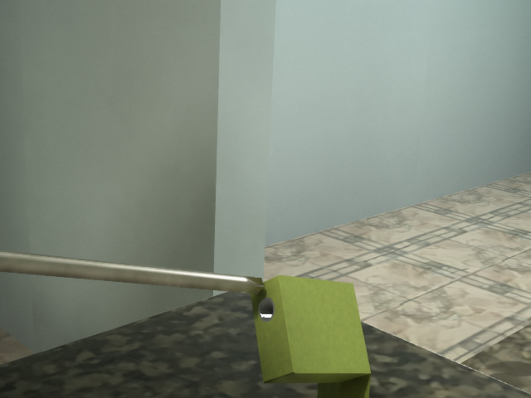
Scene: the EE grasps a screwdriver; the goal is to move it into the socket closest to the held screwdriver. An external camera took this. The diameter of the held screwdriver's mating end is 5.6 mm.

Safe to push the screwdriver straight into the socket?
Not yet. Shift the screwdriver 8 mm down in the image and 3 mm toward the camera. Then guide it straight in.

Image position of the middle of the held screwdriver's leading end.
(261, 286)

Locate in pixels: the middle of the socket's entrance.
(266, 309)

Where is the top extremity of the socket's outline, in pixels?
(267, 299)

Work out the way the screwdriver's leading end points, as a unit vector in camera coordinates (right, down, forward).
[0.74, 0.15, 0.66]

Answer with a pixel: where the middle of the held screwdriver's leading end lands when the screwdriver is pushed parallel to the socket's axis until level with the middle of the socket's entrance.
(263, 286)
